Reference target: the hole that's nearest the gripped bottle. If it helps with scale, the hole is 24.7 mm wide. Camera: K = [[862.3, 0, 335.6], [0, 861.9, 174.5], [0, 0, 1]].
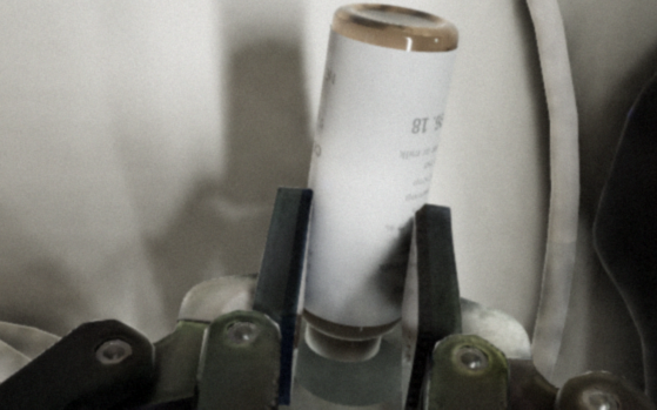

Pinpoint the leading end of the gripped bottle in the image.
(342, 340)
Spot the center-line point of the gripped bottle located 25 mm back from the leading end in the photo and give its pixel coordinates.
(360, 234)
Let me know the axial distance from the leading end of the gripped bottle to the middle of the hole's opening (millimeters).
2
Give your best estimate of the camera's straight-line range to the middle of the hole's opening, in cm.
18.3 cm
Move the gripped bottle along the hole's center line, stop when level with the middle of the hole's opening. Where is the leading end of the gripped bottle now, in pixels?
(341, 347)
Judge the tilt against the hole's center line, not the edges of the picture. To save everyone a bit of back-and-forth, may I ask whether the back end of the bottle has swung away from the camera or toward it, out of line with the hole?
Away
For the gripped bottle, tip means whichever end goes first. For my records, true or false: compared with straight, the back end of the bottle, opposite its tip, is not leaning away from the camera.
False
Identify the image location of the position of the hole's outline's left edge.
(291, 357)
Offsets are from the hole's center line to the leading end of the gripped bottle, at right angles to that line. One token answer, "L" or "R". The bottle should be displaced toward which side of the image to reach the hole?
R
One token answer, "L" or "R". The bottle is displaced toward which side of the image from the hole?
L
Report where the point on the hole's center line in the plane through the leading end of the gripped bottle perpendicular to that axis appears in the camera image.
(351, 358)
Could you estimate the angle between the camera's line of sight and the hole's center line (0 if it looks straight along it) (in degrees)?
51
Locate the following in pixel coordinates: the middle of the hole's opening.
(350, 365)
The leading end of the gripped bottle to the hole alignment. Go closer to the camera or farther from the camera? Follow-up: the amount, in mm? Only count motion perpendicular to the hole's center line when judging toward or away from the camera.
6 mm closer
